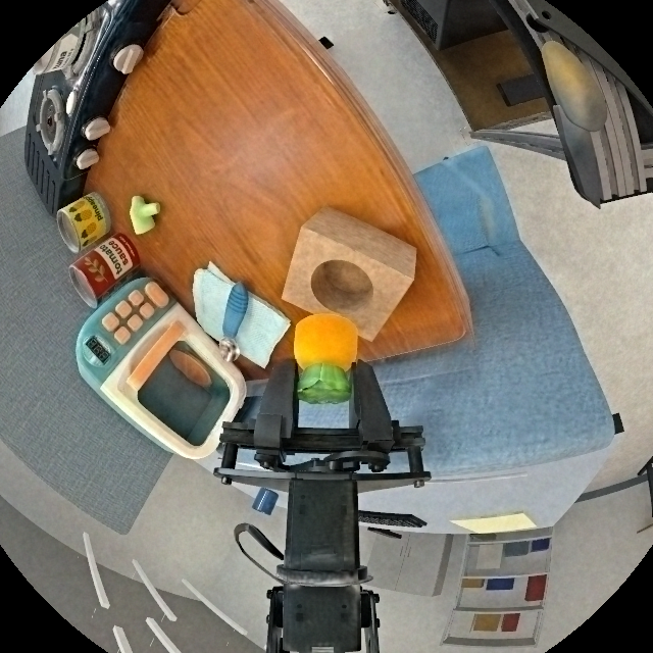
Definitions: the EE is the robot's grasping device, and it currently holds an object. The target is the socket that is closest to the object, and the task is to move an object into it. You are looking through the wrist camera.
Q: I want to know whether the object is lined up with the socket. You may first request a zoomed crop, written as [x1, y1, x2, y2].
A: [210, 230, 450, 470]
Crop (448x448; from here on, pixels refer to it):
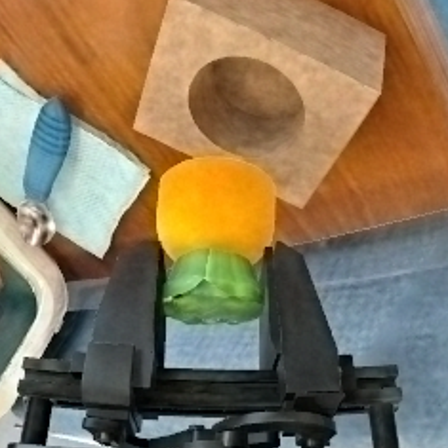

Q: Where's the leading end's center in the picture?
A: [217, 185]

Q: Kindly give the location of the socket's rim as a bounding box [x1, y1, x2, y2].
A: [187, 56, 305, 158]

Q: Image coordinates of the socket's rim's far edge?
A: [225, 150]

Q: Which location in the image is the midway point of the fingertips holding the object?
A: [214, 261]

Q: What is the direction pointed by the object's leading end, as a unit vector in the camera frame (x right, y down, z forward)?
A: [0.05, -0.87, 0.50]

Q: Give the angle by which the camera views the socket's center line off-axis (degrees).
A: 37°

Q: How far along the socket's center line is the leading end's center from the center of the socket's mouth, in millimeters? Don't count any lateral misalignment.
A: 25.8 mm

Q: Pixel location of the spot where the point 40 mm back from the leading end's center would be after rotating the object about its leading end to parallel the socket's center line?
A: [171, 281]

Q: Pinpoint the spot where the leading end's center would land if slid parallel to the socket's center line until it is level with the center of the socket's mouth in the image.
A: [239, 138]

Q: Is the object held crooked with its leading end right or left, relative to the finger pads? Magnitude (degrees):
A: right, 2°

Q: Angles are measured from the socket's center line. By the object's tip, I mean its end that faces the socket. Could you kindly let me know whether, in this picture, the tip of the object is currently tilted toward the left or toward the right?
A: The tip is tilted toward the left.

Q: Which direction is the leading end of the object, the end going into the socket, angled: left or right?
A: left

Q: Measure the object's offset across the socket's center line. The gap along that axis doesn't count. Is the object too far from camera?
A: Yes

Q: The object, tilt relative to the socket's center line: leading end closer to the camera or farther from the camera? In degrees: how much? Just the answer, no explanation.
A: closer, 13°

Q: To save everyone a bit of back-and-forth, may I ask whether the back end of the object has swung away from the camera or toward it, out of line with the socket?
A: Away
